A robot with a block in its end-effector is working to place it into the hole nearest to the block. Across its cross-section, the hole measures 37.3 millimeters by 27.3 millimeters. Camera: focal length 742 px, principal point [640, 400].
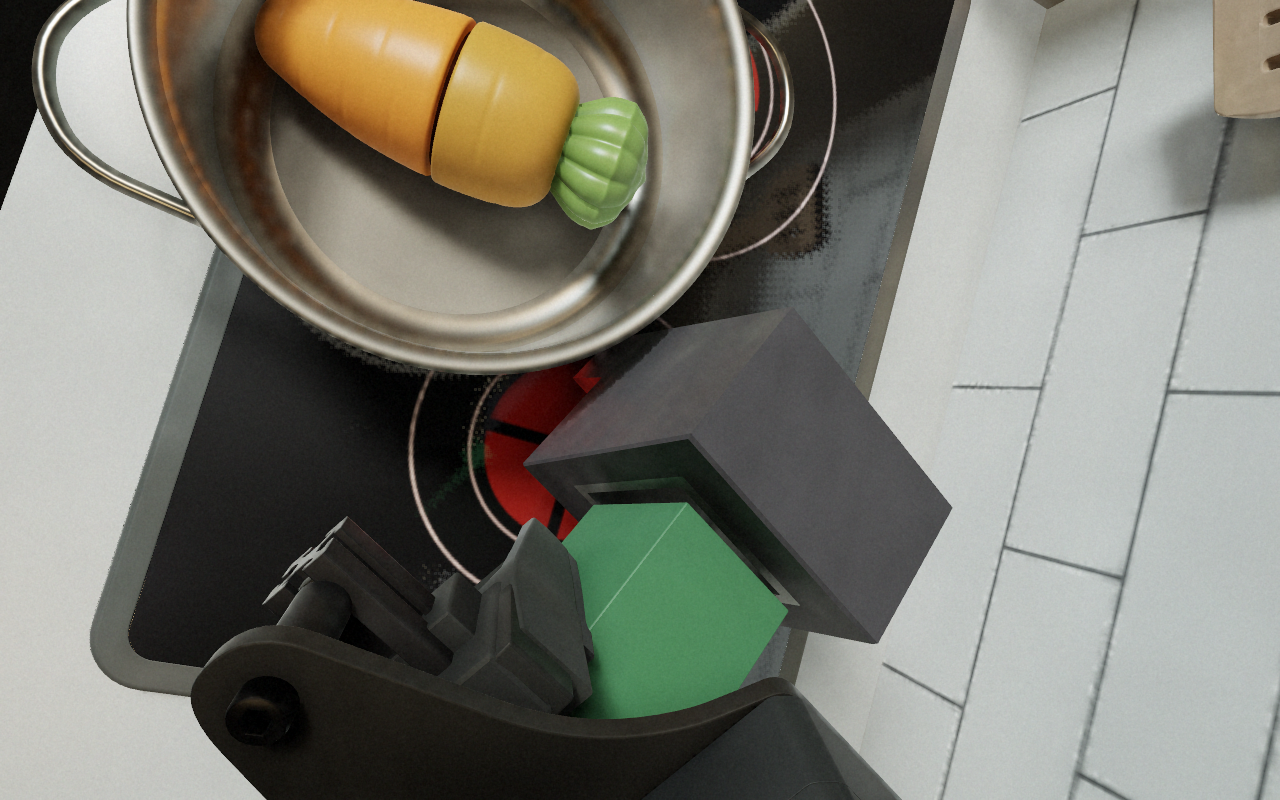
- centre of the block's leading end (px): [682, 552]
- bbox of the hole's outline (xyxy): [587, 487, 780, 595]
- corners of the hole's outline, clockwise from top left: [587, 492], [681, 487], [780, 595], [670, 579]
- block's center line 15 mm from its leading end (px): [632, 618]
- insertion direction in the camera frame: [0.59, -0.68, 0.43]
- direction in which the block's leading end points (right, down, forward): [0.60, -0.68, 0.42]
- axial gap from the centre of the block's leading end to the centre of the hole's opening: 3.2 mm
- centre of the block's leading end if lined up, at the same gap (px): [665, 552]
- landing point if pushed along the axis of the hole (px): [692, 538]
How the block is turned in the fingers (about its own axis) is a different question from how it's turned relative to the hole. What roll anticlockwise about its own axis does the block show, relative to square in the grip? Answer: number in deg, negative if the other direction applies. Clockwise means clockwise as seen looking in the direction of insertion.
+2
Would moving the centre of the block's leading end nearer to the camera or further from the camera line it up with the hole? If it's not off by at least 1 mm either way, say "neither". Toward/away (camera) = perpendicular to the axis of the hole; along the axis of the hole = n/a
further
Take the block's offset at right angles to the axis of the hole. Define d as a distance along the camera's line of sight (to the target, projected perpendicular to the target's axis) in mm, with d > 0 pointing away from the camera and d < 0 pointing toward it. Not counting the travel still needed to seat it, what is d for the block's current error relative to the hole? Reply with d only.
-6.2
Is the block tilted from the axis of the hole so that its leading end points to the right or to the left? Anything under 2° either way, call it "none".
none
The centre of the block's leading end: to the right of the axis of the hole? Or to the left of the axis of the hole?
right
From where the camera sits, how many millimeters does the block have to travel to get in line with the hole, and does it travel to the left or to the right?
2.5 mm, to the left
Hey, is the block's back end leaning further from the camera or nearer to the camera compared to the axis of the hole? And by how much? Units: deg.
1° further
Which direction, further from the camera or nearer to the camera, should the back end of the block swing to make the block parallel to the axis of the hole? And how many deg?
1° nearer
